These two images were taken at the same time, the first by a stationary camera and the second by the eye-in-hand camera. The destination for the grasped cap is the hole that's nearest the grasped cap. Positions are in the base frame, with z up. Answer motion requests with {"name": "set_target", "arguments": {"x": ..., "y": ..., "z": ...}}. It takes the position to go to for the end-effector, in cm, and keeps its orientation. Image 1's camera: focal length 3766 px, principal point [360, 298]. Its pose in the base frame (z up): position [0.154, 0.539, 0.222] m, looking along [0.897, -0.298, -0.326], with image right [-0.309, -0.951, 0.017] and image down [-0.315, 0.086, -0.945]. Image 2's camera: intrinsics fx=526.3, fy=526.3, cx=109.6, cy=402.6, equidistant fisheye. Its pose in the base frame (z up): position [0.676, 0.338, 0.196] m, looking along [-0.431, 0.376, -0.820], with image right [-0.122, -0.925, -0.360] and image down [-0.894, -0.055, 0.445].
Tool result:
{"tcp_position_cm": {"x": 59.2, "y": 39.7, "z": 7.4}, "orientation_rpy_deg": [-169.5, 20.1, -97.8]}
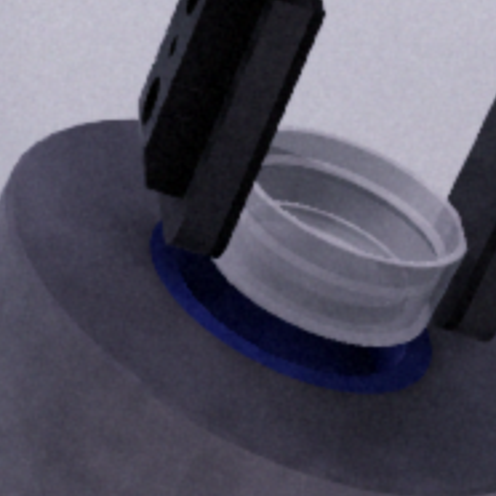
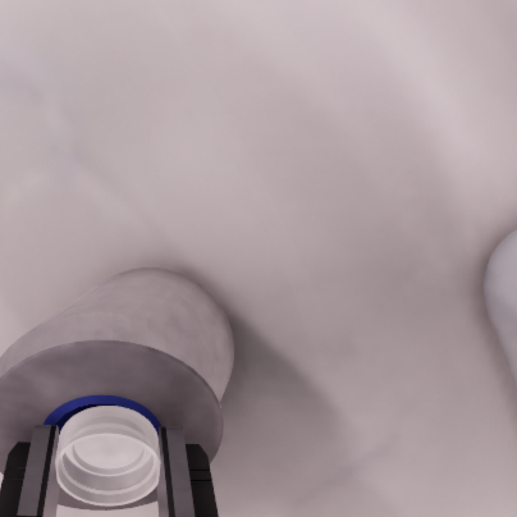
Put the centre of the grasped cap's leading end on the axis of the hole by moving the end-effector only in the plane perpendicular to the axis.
{"name": "set_target", "arguments": {"x": 59.0, "y": 39.9, "z": 7.4}}

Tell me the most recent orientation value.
[-169.5, 20.1, -97.8]
